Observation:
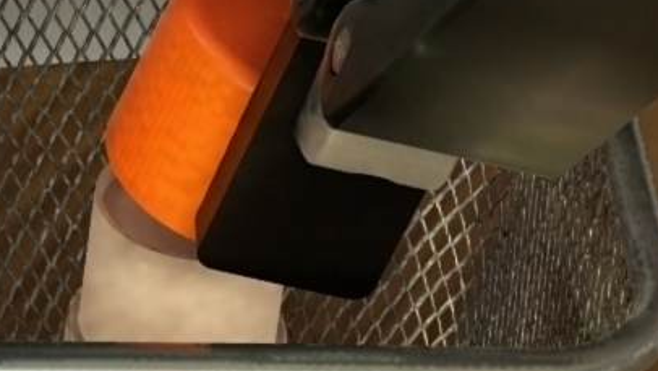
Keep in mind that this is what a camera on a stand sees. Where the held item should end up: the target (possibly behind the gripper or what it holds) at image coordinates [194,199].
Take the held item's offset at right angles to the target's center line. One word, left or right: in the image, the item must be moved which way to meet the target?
left
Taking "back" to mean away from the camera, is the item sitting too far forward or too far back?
too far forward
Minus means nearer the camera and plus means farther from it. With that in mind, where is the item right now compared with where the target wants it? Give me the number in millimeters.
-1.3 mm
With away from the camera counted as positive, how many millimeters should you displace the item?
1.3 mm
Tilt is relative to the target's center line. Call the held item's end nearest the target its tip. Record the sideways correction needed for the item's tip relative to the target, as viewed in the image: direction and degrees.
Right, 15°
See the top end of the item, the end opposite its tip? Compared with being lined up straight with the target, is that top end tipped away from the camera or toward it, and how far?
Toward the camera, 4 degrees.
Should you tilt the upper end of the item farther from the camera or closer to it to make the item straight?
farther
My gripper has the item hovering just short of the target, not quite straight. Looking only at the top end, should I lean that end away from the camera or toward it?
Away from the camera.
